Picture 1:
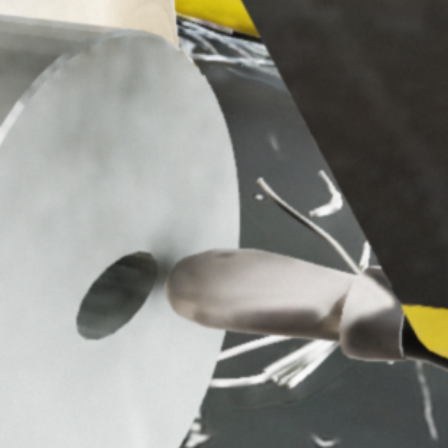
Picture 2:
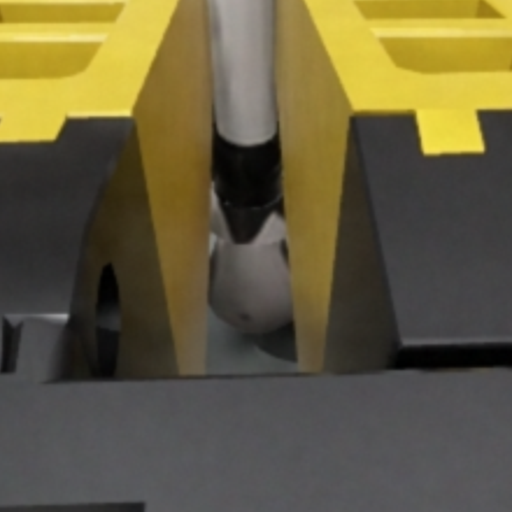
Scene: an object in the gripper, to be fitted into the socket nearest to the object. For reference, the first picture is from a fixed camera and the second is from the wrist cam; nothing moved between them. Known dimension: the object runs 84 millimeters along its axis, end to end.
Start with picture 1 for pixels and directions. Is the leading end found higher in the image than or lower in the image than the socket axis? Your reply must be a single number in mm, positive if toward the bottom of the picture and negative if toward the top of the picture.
-3.8
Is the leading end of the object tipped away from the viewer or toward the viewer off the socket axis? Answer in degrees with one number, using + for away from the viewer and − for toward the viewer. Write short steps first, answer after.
If it were straight, the object would be seen about 61° from end-on
It's seen about 61° from end-on
Its back end leans 61 - 61 = 0°
=> 0
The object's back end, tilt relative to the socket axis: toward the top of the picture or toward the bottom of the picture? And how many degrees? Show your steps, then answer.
Leading end at x=173, y=277
30 mm back along its center line: x=381, y=315
If it were straight, that would be at x=381, y=320
The difference has a component of 4.4 px toward the top of the picture
At about 8.07 px/mm, that's 4.4 / 8.07 = 0.5 mm
Its back end leans asin(0.5 / 30) = 1° that way, so its leading end points toward the bottom of the picture
=> 1° up
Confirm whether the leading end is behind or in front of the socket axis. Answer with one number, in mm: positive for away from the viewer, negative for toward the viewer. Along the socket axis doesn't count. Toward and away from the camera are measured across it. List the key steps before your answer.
Picture 1: leading end at x=173, y=277, socket at x=118, y=294
Picture 2: leading end at x=254, y=325, socket at x=304, y=342
Let g be the gap along the axis, d the offset away from picture 1's camera, and s the offset downward in picture 1
s ≈ -3.8 mm
In picture 1 it looks 6.5 mm out along the axis: 0.85 g + 0.52 d + 0.01 s = 6.5
In picture 2 it looks -9.3 mm across the axis (right is positive): -0.86 d + 0.5 s = -9.3
Solving: g = 2.4 mm, d = 8.6 mm
=> 8.6
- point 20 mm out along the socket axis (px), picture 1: x=257, y=325
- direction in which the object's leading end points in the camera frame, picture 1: [-0.90, -0.17, 0.41]
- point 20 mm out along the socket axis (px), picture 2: x=309, y=268
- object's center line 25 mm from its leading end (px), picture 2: x=252, y=229
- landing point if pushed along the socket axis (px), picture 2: x=254, y=334
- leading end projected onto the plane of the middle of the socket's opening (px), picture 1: x=157, y=273
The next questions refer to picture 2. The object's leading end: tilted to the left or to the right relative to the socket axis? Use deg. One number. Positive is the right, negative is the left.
0
